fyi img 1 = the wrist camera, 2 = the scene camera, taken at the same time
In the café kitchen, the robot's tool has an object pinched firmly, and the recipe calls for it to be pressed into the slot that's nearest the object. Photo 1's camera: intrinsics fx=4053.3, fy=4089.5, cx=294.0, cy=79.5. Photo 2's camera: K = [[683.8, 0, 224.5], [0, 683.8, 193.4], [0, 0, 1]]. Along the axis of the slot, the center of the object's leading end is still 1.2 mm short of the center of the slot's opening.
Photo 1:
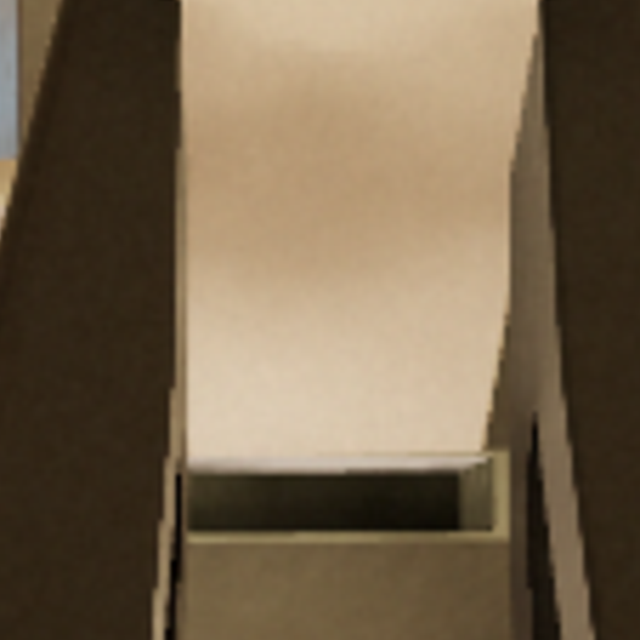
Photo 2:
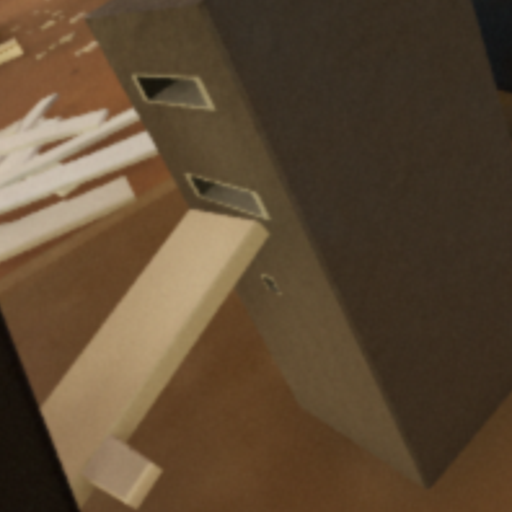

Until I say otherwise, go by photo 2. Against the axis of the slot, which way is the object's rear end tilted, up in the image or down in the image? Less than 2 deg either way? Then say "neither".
Down
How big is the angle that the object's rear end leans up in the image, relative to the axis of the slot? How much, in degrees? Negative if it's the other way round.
-14
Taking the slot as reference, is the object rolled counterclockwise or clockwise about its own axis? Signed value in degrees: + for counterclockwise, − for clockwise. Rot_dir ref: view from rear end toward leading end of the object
-1
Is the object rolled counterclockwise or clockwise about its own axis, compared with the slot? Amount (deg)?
1 deg clockwise
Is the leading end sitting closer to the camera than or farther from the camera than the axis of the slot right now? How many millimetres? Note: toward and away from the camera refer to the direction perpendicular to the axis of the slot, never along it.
1.1 mm farther
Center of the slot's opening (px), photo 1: [338, 495]
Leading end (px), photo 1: [334, 427]
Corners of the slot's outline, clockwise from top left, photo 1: [180, 456], [494, 455], [496, 533], [181, 534]
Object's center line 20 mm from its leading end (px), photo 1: [337, 273]
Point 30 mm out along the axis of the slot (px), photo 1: [431, 449]
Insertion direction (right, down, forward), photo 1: [-0.10, 0.15, 0.98]
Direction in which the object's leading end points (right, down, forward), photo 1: [0.00, 0.38, 0.93]
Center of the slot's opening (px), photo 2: [224, 194]
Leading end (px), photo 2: [228, 219]
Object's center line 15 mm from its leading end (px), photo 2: [154, 322]
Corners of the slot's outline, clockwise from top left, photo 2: [188, 175], [251, 192], [263, 216], [200, 196]
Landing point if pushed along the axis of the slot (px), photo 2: [235, 213]
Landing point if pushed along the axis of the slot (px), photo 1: [331, 429]
